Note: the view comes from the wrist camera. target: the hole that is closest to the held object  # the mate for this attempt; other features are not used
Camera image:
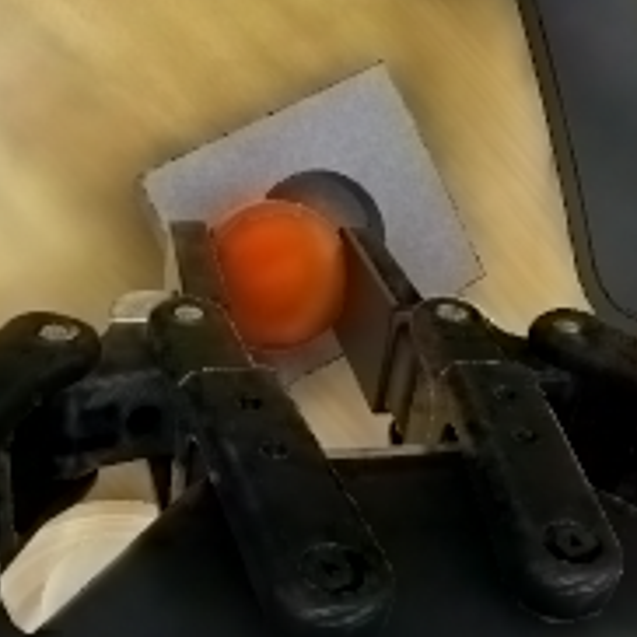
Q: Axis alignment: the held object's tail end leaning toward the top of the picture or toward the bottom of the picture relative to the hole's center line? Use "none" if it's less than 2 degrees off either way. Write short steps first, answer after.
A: Leading end at (265, 273)
10 mm back along its center line: (277, 277)
If it were straight, that would be at (276, 271)
The difference has a component of 5.8 px toward the bottom of the picture
At about 5.18 px/mm, that's 5.8 / 5.18 = 1.1 mm
Its tail end leans asin(1.1 / 10) = 6° that way, so its leading end points toward the top of the picture
So: down
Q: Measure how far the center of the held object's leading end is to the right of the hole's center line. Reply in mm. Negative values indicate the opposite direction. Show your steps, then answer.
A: Leading end at (265, 273), hole at (320, 238)
Gap along the axis ≈ 13.8 mm
Pushed straight in, it lands at (252, 274)
Its miss has a component of 68.4 px to the left
Scale that way ≈ 4.36 px/mm
Offset = 68.4 / 4.36 = 15.7 mm
So: -15.7
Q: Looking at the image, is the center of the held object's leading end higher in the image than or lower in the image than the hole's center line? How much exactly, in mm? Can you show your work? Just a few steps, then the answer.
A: Leading end at (265, 273), hole at (320, 238)
Gap along the axis ≈ 13.8 mm
Pushed straight in, it lands at (252, 274)
Its miss has a component of 35.3 px toward the bottom of the picture
Scale that way ≈ 4.5 px/mm
Offset = 35.3 / 4.5 = 7.8 mm
So: lower, 7.8 mm
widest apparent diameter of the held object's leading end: 145 px
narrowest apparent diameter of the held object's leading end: 138 px
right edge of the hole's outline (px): (385, 237)
